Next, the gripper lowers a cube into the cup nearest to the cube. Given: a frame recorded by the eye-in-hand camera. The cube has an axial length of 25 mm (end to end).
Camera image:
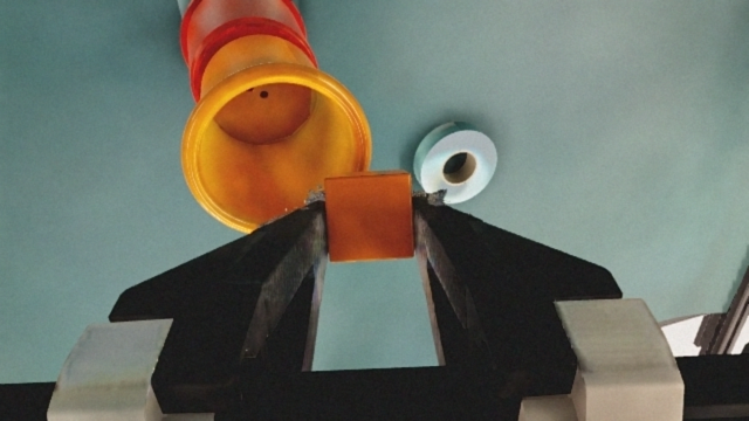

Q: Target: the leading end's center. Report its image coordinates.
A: (369, 208)
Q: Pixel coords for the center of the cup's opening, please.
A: (282, 160)
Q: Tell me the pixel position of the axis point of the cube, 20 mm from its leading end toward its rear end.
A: (369, 216)
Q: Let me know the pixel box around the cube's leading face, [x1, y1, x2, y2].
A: [329, 168, 408, 246]
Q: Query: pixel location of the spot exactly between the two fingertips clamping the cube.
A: (369, 217)
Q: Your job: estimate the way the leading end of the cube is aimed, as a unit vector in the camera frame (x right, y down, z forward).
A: [-0.01, -0.12, 0.99]
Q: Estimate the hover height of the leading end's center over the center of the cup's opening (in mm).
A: 8.0 mm
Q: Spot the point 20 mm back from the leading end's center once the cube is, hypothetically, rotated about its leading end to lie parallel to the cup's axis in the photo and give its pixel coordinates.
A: (387, 242)
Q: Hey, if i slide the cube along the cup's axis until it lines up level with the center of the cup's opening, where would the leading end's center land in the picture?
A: (363, 196)
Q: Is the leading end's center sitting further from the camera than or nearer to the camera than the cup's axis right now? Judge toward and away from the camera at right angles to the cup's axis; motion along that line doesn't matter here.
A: Further
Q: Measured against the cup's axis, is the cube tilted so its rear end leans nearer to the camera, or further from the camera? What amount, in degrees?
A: Nearer, 29°
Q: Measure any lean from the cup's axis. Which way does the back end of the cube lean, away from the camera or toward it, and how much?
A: Toward the camera, 29 degrees.
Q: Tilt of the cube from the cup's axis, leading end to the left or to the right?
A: Right
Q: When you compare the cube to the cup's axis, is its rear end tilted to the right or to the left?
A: Left
